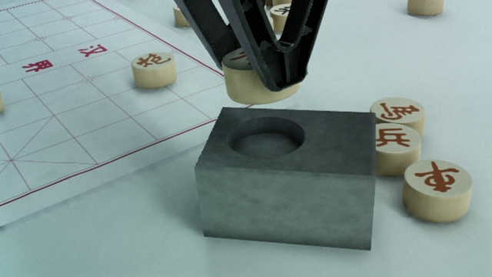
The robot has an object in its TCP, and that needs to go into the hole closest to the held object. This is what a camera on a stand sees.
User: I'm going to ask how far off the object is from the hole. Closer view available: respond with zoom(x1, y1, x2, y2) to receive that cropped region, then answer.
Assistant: zoom(170, 10, 380, 220)
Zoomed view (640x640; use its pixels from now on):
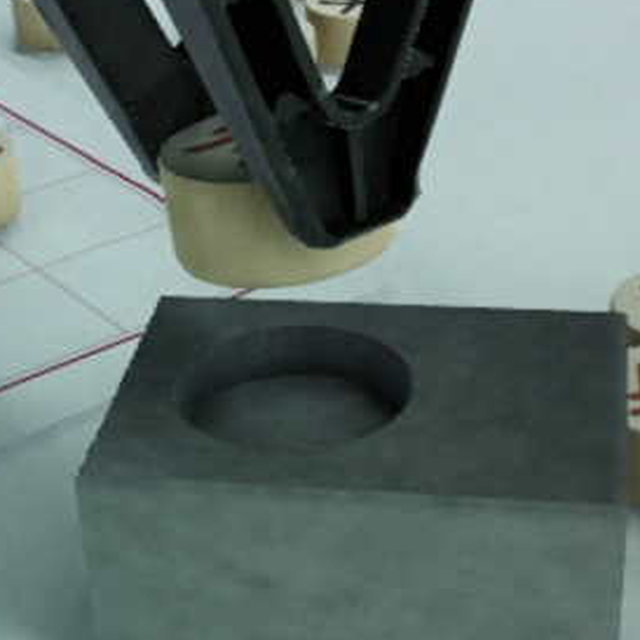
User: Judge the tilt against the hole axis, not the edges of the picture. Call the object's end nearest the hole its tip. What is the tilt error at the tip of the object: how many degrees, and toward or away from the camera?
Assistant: 2.8° toward the camera
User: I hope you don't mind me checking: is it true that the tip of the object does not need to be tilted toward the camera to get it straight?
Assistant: Yes
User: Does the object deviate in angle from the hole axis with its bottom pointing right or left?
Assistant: Right
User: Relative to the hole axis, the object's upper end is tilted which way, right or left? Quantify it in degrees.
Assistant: Left, 4.9°
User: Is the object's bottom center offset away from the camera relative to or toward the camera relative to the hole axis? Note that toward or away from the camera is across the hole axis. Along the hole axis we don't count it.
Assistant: Toward
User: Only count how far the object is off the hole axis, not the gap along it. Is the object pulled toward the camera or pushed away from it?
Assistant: pulled
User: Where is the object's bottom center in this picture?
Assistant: [287, 242]
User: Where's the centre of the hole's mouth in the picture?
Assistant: [292, 384]
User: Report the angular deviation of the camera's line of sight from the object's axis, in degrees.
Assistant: 66.2°
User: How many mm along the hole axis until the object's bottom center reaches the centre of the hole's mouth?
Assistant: 24 mm
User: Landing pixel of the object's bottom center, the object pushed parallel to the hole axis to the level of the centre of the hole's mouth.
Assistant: [297, 425]
